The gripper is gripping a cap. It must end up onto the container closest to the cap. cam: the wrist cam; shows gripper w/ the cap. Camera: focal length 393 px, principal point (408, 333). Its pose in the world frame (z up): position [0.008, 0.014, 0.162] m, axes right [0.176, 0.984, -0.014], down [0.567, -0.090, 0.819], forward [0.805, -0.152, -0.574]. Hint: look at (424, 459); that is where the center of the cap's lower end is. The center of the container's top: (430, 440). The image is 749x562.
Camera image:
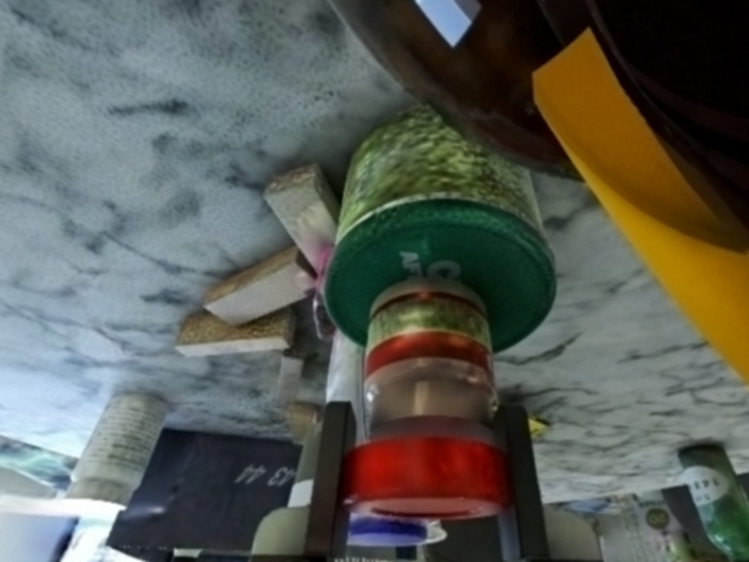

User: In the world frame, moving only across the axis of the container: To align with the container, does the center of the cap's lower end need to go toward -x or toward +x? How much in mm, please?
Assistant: +x, 11 mm
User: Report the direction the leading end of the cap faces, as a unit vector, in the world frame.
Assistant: [-0.06, 0.00, -1.00]
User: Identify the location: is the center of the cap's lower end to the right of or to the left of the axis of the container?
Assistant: Left
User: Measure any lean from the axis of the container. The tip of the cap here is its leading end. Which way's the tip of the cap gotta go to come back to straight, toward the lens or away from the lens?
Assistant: Away
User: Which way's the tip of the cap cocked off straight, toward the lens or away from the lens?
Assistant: Toward
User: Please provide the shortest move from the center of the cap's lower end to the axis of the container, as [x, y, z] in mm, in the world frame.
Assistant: [10.5, 0.5, 0.0]
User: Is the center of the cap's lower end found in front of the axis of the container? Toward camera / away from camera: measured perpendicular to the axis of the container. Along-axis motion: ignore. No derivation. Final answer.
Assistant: Yes
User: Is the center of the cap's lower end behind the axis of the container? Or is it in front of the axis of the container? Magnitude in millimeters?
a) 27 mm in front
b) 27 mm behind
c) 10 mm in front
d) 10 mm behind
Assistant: c
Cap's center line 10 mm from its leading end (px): (425, 497)
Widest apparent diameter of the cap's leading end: 158 px
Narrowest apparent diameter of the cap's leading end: 40 px
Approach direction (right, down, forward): [0.01, -0.82, 0.57]
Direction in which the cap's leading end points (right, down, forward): [0.01, -0.85, 0.52]
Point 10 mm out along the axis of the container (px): (431, 473)
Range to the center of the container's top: 12.9 cm
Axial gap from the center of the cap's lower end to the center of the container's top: 9 mm
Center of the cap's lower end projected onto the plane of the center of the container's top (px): (424, 428)
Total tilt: 4°
